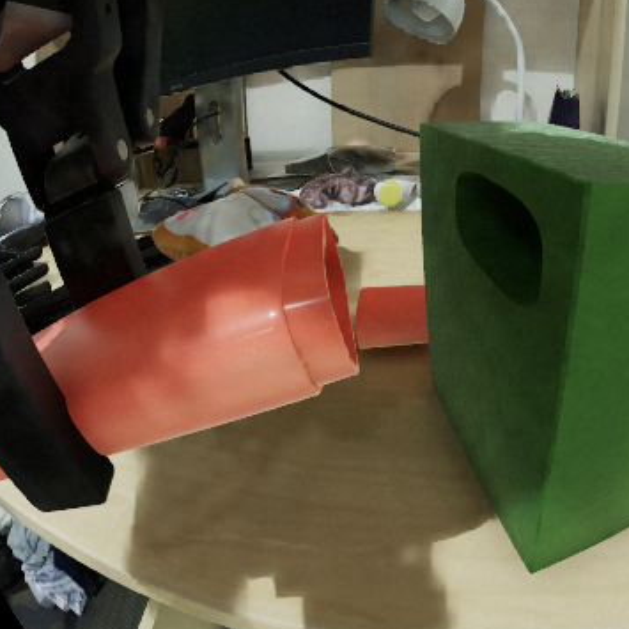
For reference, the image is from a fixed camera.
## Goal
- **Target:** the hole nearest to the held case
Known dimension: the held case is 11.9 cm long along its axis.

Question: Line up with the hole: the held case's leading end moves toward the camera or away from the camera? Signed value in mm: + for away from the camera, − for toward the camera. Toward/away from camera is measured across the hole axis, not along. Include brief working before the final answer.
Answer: Leading end at [338, 279], hole at [488, 230]
Gap along the axis ≈ 30.3 mm
Pushed straight in, it lands at [502, 253]
Its miss has a component of 10.2 px toward the camera
Scale that way ≈ 1.93 px/mm
Offset = 10.2 / 1.93 = 5.3 mm
Final answer: 5.3
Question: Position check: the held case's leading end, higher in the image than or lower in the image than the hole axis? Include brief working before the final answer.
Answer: Leading end at [338, 279], hole at [488, 230]
Gap along the axis ≈ 30.3 mm
Pushed straight in, it lands at [502, 253]
Its miss has a component of 25.1 px down in the image
Scale that way ≈ 5.16 px/mm
Offset = 25.1 / 5.16 = 4.9 mm
Final answer: lower
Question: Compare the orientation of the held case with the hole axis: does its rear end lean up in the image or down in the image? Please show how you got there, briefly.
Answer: Leading end at [338, 279]
50 mm back along its center line: [112, 361]
If it were straight, that would be at [92, 329]
The difference has a component of 37.5 px down in the image
At about 5.51 px/mm, that's 37.5 / 5.51 = 6.8 mm
Its rear end leans asin(6.8 / 50) = 8° that way, so its leading end points up in the image
Final answer: down
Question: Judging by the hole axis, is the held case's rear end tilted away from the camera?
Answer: yes
